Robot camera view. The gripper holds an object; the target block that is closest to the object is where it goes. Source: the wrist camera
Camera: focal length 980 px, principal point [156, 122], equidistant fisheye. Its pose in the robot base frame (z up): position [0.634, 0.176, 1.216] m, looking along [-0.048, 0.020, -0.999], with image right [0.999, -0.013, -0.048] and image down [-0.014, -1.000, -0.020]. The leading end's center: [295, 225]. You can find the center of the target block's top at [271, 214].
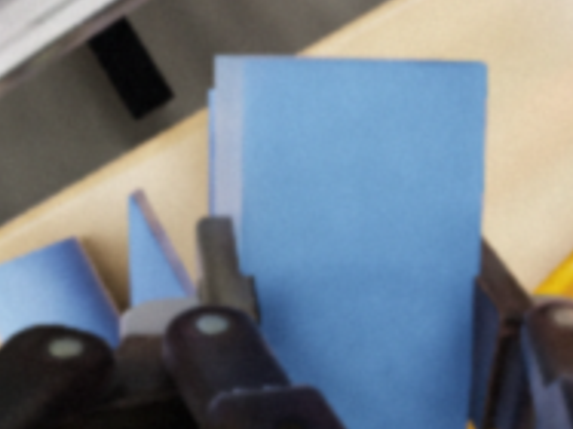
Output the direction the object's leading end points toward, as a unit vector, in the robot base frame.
[-0.04, 0.09, -0.99]
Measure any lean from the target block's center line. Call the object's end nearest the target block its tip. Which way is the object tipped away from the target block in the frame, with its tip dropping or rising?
rising
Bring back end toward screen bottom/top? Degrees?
Toward screen top, 5°
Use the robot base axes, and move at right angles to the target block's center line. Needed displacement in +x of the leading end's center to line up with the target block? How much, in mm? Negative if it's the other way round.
0
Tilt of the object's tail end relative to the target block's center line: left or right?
Right
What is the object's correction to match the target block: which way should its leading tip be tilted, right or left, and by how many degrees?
Right, 3 degrees
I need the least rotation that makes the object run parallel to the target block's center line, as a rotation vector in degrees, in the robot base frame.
[-5, -3, 0]
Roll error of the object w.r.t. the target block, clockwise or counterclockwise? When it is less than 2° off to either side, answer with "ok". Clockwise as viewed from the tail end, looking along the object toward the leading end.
ok
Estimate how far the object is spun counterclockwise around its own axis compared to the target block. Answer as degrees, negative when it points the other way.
-1
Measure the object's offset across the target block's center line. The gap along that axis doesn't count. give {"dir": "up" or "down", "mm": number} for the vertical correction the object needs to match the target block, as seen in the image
{"dir": "down", "mm": 3}
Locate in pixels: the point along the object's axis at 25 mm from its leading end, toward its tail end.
[312, 247]
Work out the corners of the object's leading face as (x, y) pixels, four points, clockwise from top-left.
[214, 55], [379, 56], [368, 383], [211, 386]
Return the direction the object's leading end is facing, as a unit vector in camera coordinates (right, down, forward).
[0.00, -0.07, 1.00]
